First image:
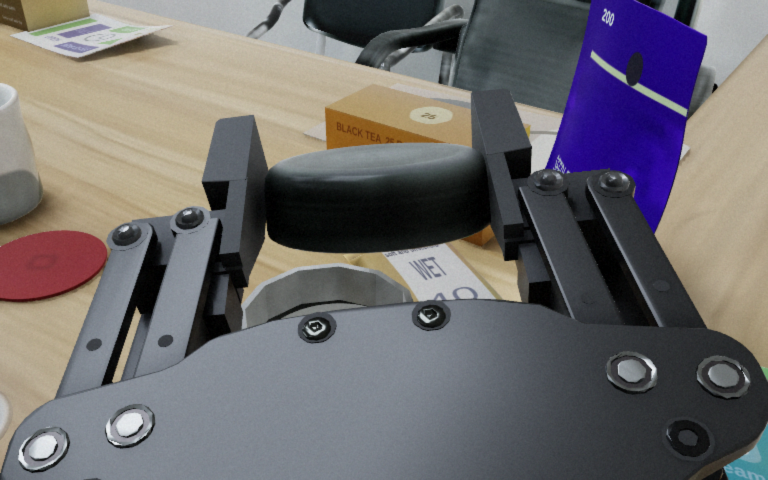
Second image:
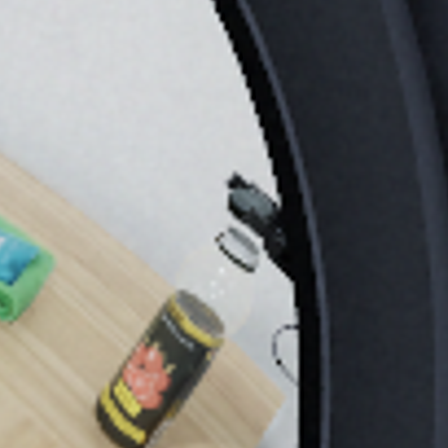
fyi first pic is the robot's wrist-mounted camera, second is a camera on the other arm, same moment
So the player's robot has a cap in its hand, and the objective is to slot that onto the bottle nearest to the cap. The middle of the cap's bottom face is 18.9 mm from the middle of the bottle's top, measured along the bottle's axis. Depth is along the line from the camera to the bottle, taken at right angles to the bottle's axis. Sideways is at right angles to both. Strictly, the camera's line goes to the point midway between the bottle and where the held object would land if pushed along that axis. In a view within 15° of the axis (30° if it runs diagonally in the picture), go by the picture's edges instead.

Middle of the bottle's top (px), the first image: (327, 313)
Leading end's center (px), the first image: (380, 224)
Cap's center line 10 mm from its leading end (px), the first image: (376, 170)
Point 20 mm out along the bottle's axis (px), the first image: (323, 225)
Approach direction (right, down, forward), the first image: [0.00, 0.85, 0.53]
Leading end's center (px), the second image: (248, 214)
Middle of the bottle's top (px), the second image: (243, 240)
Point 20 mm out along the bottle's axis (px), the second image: (255, 221)
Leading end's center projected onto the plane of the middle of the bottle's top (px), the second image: (238, 232)
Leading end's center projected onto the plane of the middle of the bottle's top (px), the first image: (380, 306)

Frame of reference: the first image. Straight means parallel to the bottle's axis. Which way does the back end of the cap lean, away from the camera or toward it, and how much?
Away from the camera, 18 degrees.

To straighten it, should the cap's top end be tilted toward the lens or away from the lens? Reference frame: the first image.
Toward the lens, 18 degrees.

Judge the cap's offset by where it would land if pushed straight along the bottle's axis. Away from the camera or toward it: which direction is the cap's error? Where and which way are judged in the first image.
Away from the camera.

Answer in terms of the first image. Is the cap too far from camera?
Yes

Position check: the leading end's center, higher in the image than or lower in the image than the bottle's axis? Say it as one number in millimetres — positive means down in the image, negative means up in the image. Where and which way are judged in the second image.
-7.1
